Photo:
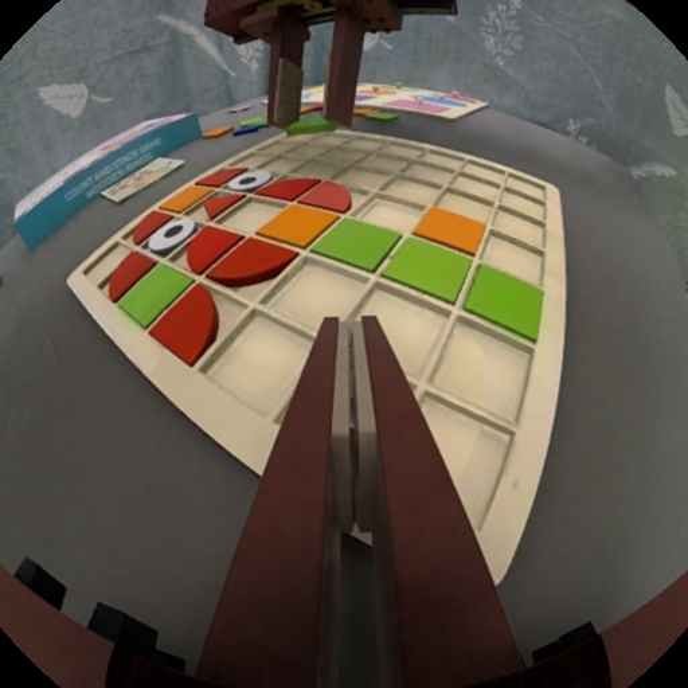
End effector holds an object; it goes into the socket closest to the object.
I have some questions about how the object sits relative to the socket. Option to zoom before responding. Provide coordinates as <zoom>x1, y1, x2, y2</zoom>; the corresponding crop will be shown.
<zoom>230, 80, 370, 220</zoom>
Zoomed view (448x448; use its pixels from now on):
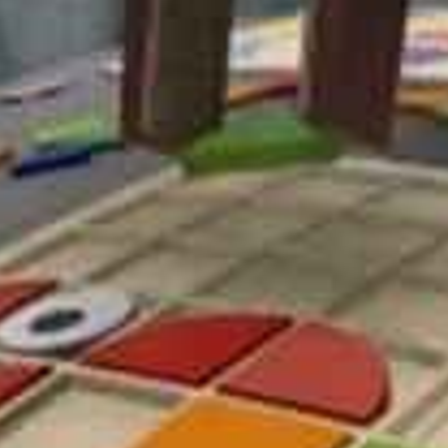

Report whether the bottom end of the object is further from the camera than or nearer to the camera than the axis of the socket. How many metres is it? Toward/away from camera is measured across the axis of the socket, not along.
Unclear from this view: probably between 0.006 m nearer and 0.004 m further. A closer look or another angle would help.

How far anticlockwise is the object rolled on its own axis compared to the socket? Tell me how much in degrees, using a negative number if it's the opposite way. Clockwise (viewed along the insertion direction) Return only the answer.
+18

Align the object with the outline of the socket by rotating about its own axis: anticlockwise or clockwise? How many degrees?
18° clockwise

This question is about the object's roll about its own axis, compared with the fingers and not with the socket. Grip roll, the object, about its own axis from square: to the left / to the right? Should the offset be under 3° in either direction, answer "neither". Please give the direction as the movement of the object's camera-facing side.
Right

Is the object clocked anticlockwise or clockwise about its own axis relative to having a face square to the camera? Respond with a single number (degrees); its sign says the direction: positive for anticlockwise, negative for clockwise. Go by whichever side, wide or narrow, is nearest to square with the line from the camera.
-19

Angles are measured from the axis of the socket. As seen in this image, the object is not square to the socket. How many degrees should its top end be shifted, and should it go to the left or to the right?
4 degrees, to the right

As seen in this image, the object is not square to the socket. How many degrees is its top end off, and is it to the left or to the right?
4 degrees, to the left

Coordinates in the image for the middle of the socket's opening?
(291, 278)

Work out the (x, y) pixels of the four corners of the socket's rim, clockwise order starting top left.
(189, 295), (276, 247), (392, 265), (310, 315)

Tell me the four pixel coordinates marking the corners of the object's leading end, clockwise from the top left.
(182, 178), (235, 142), (373, 129), (335, 163)

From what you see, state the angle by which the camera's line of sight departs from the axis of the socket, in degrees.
69

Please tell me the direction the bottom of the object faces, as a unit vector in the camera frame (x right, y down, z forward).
[0.11, 0.60, 0.79]

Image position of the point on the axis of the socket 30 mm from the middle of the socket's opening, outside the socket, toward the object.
(278, 125)

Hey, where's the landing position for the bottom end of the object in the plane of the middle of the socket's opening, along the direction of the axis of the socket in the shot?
(292, 278)

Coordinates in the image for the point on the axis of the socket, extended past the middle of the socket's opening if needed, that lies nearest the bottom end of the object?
(280, 151)
